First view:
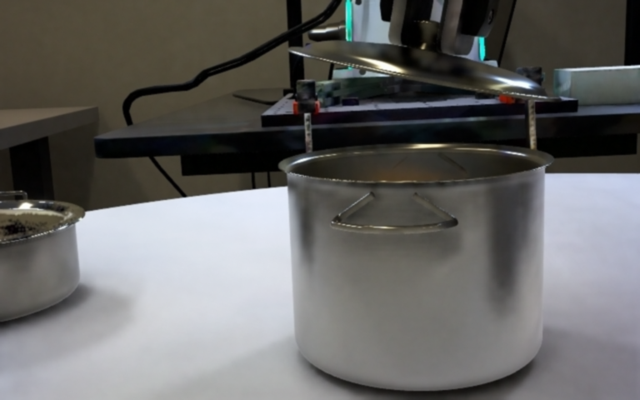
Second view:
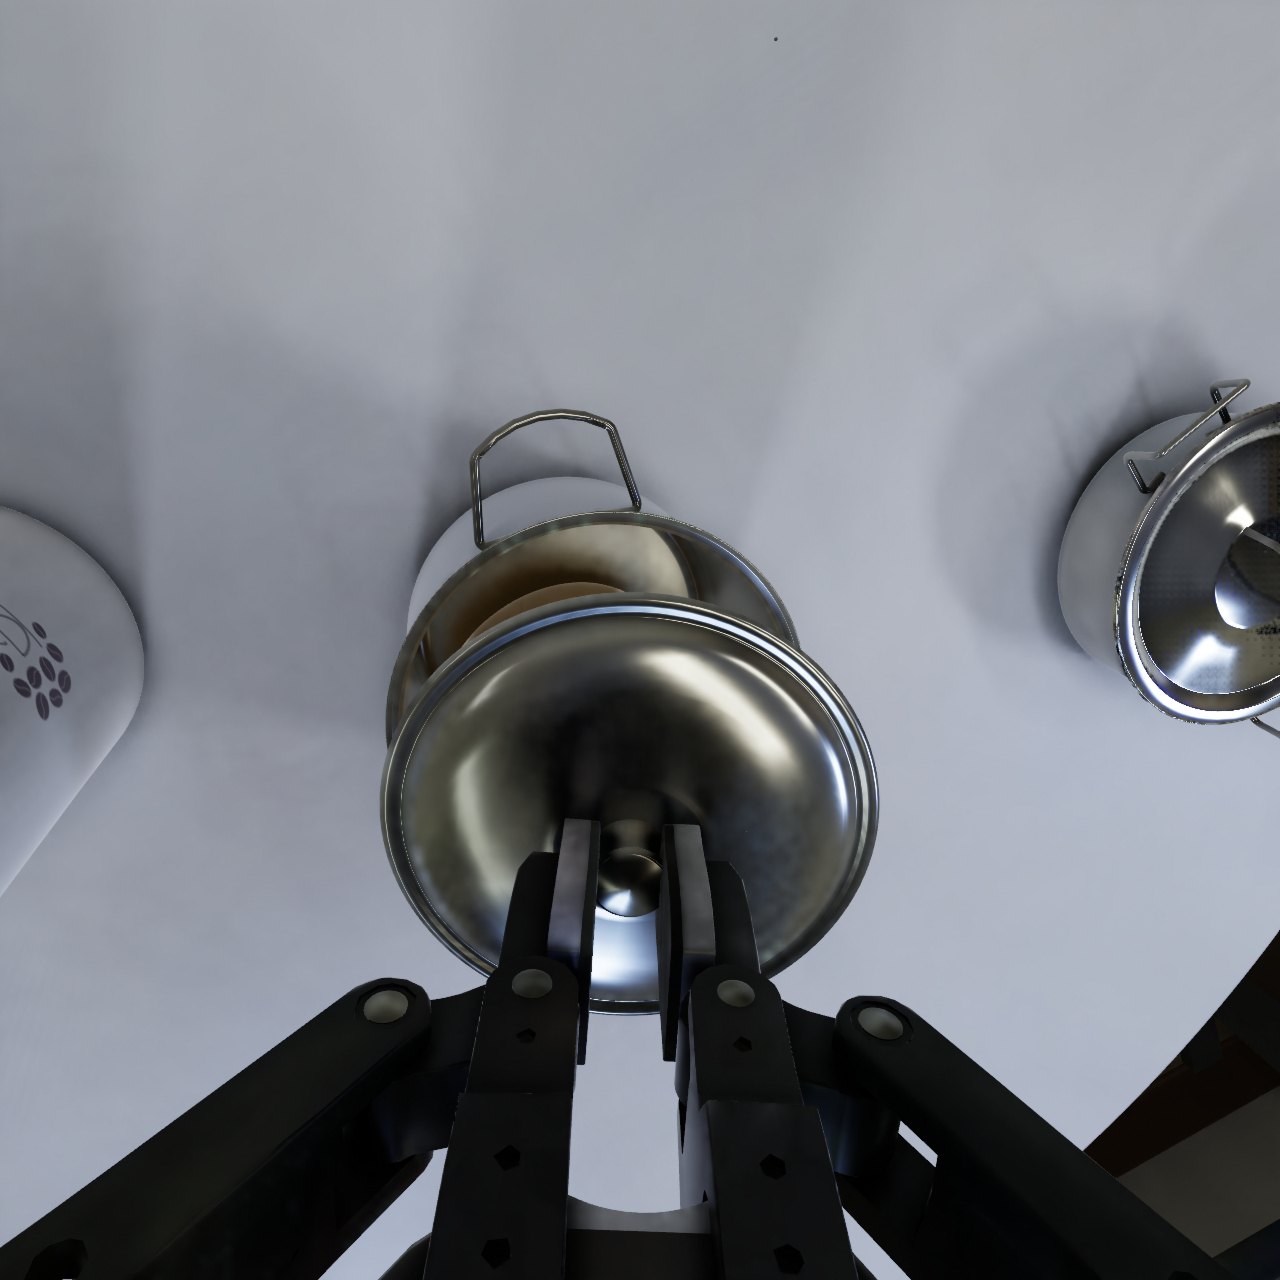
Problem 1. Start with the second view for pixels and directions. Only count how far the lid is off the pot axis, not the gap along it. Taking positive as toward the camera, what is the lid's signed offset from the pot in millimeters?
-8.1 mm
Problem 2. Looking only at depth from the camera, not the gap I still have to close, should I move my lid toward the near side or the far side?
Toward the near side.
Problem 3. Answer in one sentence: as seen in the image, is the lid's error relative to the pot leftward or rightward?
Its error is leftward.
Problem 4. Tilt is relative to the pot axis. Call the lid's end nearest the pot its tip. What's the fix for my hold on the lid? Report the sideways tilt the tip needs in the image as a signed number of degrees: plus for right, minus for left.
-12°
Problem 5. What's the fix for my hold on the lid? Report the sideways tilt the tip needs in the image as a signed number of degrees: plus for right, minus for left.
-12°
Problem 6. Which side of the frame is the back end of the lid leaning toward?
Left
